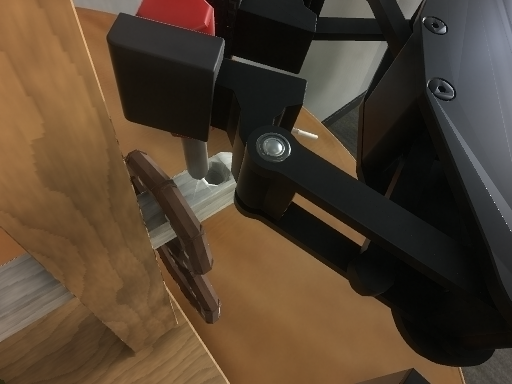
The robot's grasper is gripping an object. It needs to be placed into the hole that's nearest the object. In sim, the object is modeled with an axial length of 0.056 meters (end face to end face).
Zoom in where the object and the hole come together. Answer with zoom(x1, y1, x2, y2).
zoom(140, 120, 240, 220)
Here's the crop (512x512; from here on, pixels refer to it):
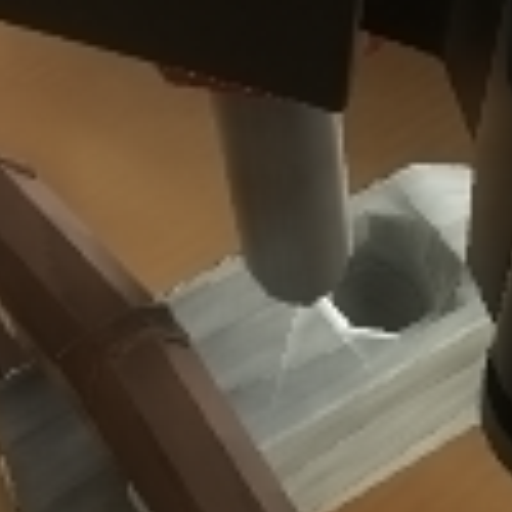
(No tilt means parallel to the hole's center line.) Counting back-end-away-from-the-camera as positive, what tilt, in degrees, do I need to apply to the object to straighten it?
3 degrees
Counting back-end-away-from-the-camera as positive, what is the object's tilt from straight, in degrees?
-3 degrees
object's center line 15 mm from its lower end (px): (281, 143)
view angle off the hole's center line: 36 degrees
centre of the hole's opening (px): (383, 274)
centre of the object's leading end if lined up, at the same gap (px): (383, 246)
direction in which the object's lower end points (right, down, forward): [-0.06, 0.49, 0.87]
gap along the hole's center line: 3.0 mm
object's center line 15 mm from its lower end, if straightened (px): (297, 130)
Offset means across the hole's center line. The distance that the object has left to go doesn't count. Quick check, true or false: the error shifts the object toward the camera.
True
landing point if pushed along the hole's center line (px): (305, 318)
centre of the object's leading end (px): (304, 290)
